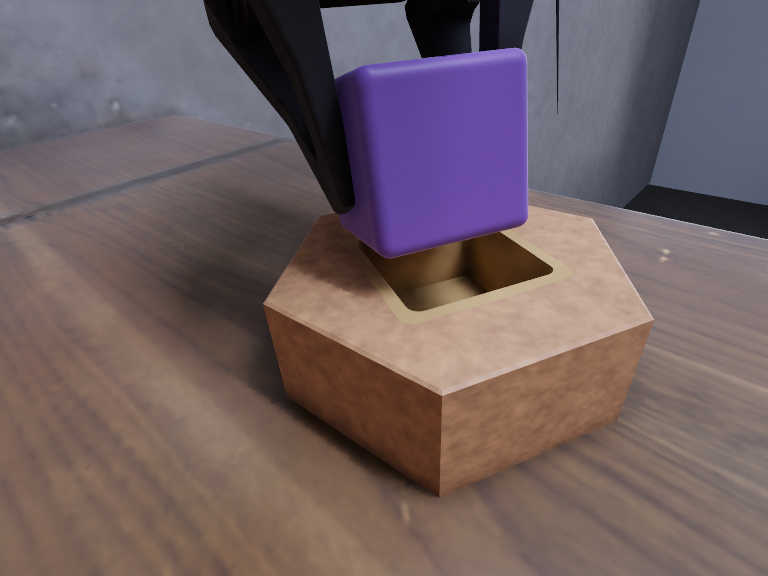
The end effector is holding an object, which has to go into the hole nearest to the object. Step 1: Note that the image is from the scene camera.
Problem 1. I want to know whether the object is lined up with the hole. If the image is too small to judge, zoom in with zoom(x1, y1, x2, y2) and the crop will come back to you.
zoom(210, 0, 680, 470)
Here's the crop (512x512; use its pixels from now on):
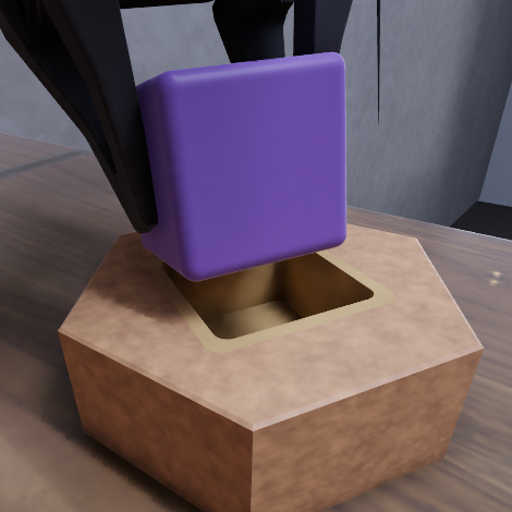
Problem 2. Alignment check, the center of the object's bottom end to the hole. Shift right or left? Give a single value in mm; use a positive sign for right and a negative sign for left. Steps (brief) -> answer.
Lower end at x=235, y=248, hole at x=259, y=277
Gap along the axis ≈ 8.1 mm
Pushed straight in, it lands at x=235, y=275
Its miss has a component of 23.2 px left
Scale that way ≈ 3.7 px/mm
Offset = 23.2 / 3.7 = 6.3 mm
Final answer: 6.3
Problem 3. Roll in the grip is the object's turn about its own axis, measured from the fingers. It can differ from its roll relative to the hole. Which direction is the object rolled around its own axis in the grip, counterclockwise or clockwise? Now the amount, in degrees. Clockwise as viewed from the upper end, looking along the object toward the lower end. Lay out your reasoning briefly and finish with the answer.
Across its lower end, its midline runs from x=162, y=265 to x=302, y=233
Square in the fingers, that would run from x=162, y=265 to x=303, y=233
So it's rolled about 1° counterclockwise
Final answer: 1 deg counterclockwise
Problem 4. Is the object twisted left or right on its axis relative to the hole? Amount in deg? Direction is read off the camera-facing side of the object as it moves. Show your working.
Across its lower end, its midline runs from x=162, y=265 to x=302, y=233
Matched to the hole, that would run from x=163, y=265 to x=301, y=232
So it's rolled about 1° left
Final answer: 1 deg left
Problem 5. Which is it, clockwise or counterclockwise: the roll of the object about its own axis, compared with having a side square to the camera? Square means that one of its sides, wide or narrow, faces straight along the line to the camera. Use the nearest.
counterclockwise
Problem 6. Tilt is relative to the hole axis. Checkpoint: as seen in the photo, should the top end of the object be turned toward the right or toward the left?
right
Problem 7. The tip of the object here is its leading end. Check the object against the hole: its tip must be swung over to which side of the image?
Left
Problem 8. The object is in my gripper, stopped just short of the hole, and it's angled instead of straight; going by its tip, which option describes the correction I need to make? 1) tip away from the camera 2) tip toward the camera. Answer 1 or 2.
1
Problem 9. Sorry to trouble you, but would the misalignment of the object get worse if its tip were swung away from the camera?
No
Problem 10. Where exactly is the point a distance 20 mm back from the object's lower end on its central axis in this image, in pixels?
x=227, y=170
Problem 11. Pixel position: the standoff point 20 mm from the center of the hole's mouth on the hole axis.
x=261, y=206
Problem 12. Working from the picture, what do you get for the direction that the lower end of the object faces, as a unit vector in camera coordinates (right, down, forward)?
[0.13, 0.92, 0.38]
